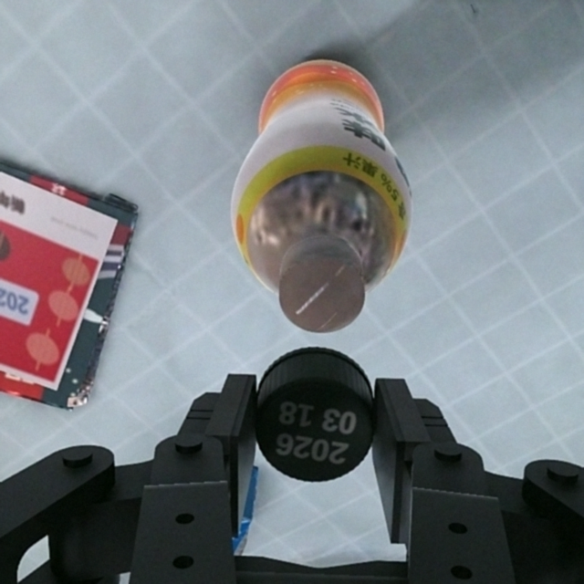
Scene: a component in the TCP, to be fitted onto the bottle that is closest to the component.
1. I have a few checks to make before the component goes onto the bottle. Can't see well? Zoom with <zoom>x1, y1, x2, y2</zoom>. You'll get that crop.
<zoom>190, 250, 490, 550</zoom>
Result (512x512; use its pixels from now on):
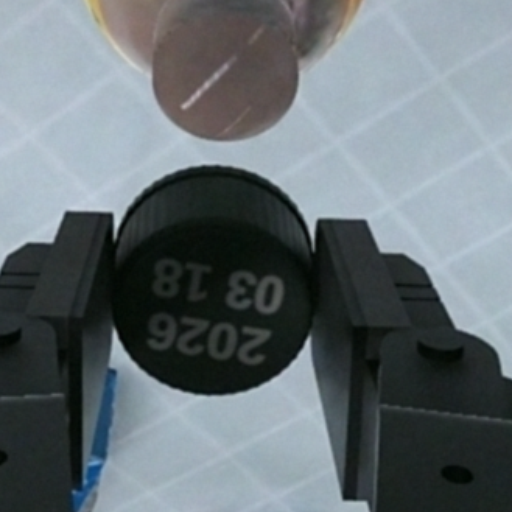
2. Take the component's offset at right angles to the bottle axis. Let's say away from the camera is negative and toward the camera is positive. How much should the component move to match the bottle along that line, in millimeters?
+14.9 mm
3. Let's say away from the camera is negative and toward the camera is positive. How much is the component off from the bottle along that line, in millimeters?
-14.9 mm
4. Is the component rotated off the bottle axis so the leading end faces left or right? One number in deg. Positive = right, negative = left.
-0.1
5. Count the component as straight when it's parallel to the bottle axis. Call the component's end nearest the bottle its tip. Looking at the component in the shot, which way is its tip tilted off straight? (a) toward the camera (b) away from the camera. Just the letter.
b
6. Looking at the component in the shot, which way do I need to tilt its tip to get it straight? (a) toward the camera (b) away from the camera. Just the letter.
a
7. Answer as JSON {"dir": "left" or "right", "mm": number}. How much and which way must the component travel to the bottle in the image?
{"dir": "right", "mm": 2.2}
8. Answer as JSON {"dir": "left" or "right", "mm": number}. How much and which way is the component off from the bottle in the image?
{"dir": "left", "mm": 2.2}
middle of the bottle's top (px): [225, 80]
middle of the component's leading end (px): [213, 255]
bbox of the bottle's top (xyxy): [151, 15, 298, 141]
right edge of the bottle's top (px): [299, 79]
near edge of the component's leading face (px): [212, 163]
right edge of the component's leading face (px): [313, 254]
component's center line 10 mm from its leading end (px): [213, 288]
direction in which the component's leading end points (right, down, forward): [0.04, -0.32, 0.95]
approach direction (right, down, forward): [0.03, -0.50, 0.87]
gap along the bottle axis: 27.8 mm
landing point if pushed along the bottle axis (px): [213, 153]
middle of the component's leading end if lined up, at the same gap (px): [226, 175]
